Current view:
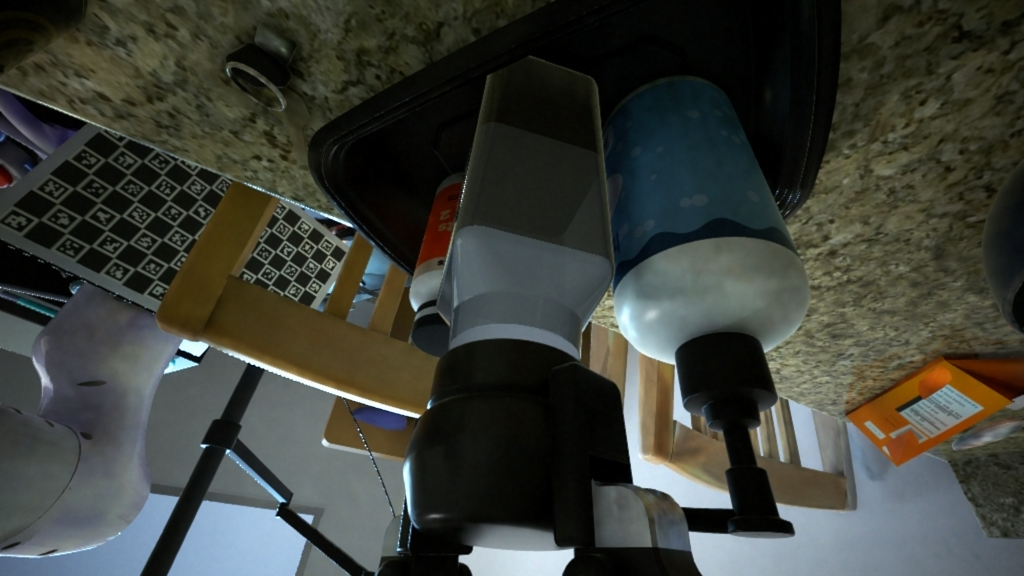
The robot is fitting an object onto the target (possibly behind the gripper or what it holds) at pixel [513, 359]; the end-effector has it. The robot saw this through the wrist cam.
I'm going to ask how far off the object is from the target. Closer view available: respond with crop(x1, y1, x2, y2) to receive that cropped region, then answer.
crop(310, 196, 690, 576)
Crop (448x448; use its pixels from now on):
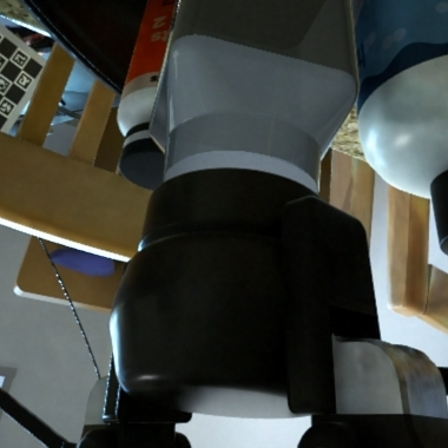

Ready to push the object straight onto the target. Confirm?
No. Tilt the object's rear end 4° away from the camera, pivoting on its leading end. Then guide it straight on.
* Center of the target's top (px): (239, 192)
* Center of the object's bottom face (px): (239, 214)
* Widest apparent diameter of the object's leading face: 183 px
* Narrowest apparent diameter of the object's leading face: 85 px
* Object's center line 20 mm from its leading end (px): (232, 292)
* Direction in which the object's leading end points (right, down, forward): [0.08, -0.77, 0.63]
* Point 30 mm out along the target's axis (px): (228, 310)
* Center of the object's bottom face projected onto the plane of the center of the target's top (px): (240, 192)
